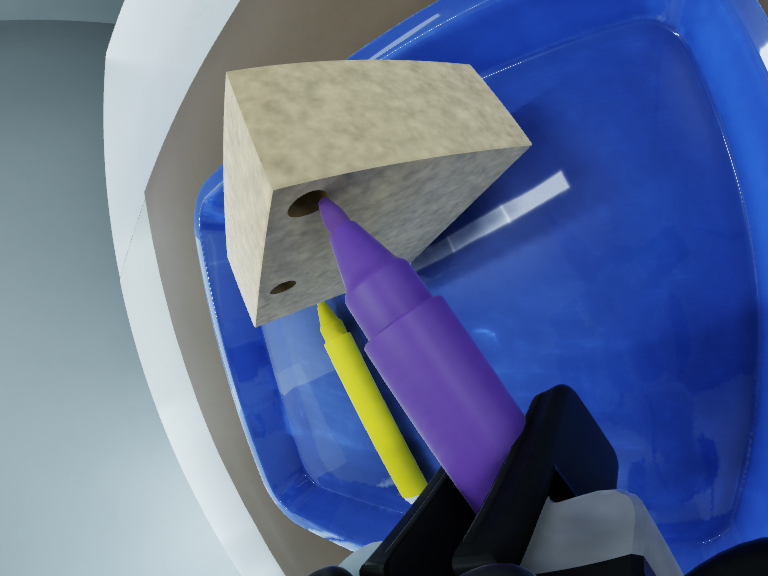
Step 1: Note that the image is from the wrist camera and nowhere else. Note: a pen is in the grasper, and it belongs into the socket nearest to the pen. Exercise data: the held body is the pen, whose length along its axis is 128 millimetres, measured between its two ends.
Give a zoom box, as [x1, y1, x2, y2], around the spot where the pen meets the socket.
[220, 120, 430, 330]
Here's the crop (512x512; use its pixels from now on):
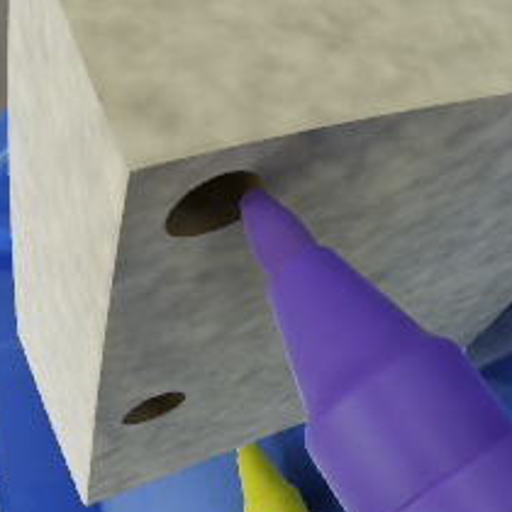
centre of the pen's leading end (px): (248, 191)
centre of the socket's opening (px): (217, 205)
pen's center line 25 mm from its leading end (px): (429, 460)
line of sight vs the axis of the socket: 63°
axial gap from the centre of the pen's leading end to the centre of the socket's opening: 0 mm
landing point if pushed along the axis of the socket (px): (247, 189)
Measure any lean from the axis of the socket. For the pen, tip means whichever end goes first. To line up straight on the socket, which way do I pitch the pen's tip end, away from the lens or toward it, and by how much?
Toward the lens, 5°
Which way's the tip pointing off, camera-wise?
Away from the camera.
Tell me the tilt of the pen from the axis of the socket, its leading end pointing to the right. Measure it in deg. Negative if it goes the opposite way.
-7
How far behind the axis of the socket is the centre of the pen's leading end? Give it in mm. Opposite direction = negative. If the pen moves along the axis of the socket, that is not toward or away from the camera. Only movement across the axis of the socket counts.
0
